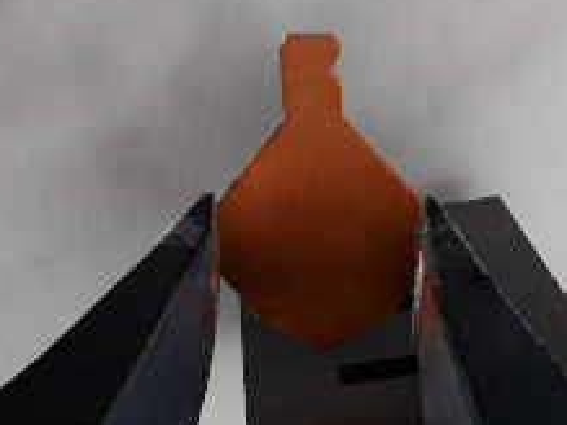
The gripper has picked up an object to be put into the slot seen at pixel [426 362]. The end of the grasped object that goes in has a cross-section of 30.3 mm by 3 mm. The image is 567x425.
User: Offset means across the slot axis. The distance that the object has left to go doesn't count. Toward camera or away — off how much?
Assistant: 2.3 mm toward the camera.

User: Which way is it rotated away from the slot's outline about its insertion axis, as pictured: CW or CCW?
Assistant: CW

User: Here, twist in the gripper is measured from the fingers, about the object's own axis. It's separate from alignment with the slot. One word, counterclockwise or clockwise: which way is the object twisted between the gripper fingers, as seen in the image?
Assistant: counterclockwise

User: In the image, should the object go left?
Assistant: No
